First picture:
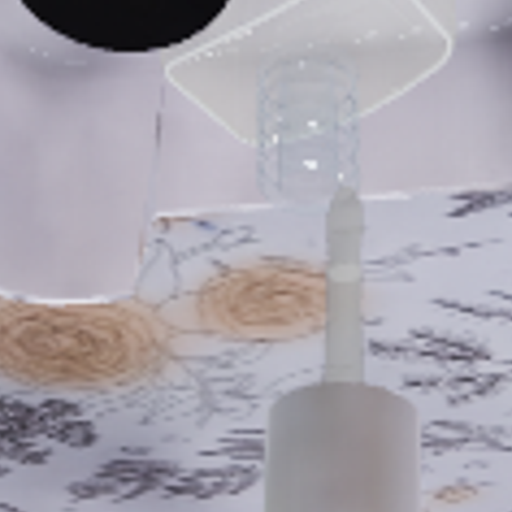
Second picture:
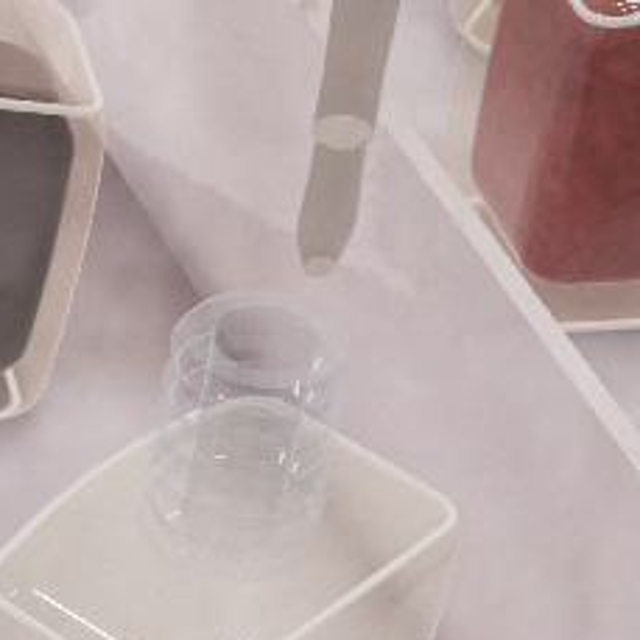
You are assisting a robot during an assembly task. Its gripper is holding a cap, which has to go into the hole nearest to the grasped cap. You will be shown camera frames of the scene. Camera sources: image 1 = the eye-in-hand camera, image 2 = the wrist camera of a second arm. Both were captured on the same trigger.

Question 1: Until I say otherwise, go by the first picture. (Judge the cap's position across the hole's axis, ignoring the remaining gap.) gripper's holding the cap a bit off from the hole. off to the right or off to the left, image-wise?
to the right

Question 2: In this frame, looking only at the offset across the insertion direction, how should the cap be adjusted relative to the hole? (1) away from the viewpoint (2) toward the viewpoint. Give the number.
1

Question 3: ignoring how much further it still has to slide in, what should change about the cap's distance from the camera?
make it farther

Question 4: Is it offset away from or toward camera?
Toward

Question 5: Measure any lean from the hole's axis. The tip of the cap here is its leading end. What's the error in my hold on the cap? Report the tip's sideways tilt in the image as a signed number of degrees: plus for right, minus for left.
2°
